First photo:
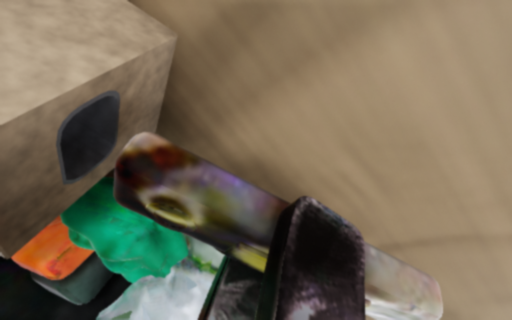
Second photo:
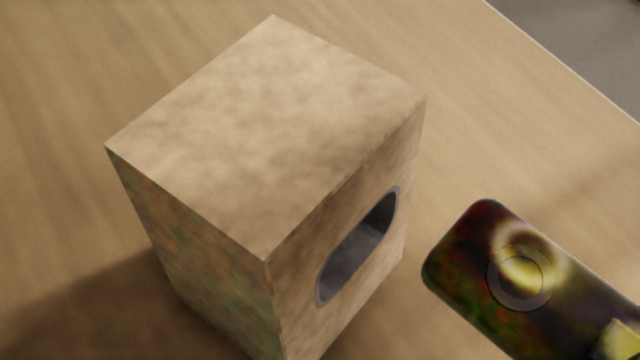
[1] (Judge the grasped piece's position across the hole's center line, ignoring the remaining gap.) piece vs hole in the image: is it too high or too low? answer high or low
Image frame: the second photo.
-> high
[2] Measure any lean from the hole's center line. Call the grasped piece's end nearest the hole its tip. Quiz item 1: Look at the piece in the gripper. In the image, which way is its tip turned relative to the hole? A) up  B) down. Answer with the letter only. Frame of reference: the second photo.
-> A
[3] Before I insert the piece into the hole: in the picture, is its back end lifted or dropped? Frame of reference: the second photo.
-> Dropped
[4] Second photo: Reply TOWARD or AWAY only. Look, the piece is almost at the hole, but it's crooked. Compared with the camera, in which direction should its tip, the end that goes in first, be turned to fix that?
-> AWAY
